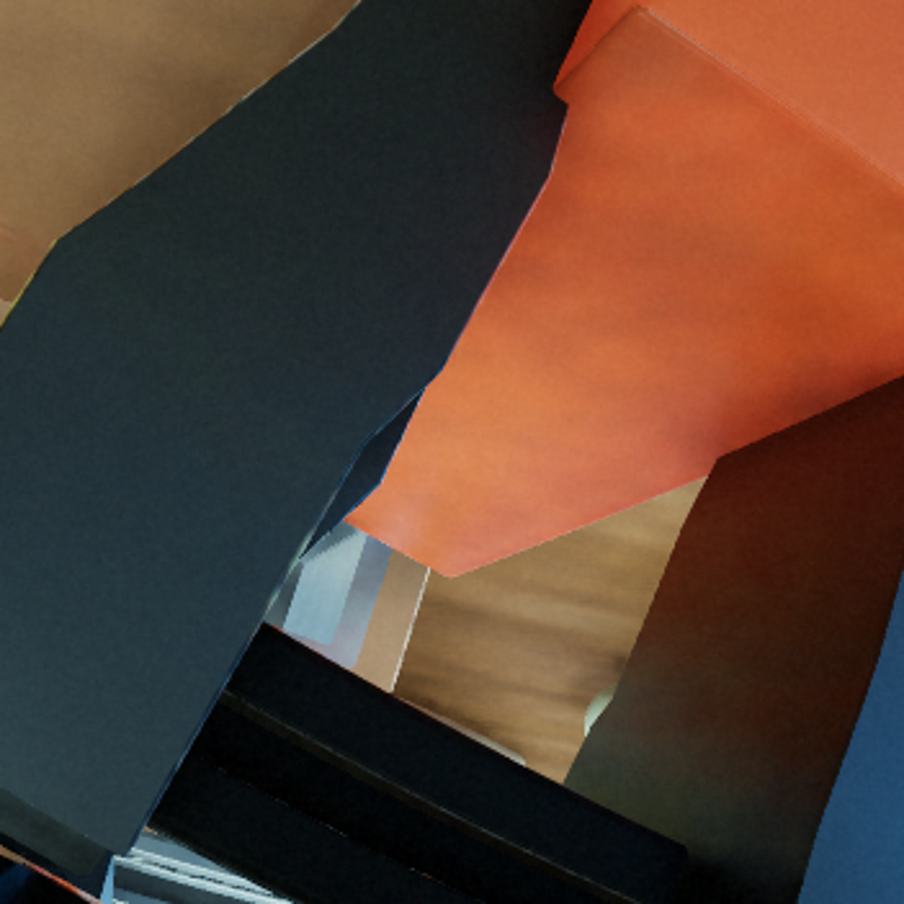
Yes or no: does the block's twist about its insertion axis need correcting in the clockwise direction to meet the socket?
No
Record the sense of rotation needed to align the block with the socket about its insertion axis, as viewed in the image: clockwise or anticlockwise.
anticlockwise
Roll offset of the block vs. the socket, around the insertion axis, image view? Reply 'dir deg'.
cw 7
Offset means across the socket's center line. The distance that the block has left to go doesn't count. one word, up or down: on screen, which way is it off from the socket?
up
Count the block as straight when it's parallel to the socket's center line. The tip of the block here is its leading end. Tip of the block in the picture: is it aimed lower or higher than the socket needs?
lower
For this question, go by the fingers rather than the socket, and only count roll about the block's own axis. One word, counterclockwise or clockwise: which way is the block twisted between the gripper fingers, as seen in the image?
counterclockwise
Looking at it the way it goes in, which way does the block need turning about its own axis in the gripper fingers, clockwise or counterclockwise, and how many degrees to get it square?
2° clockwise
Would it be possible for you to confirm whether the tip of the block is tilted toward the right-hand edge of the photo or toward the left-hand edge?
It is tilted toward the left-hand edge.
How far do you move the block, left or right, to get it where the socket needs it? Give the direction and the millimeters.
12.2 mm left
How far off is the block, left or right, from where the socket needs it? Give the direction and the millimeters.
12.2 mm right
